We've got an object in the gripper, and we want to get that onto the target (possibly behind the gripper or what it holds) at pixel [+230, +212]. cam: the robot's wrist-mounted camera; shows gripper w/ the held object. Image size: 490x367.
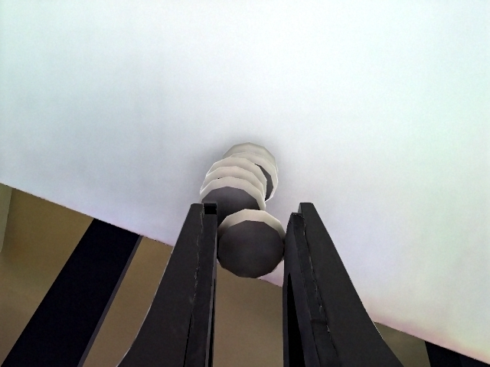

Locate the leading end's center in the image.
[250, 240]
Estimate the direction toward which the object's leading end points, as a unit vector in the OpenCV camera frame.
[-0.02, -0.36, 0.93]
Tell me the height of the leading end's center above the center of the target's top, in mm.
8
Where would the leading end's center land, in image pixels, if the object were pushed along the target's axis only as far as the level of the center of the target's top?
[253, 218]
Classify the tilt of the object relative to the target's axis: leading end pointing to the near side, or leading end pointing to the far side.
far side
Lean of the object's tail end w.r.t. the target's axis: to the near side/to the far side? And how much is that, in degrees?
12° to the near side
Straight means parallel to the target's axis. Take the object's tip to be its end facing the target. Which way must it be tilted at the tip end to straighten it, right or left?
right
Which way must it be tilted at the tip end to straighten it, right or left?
right
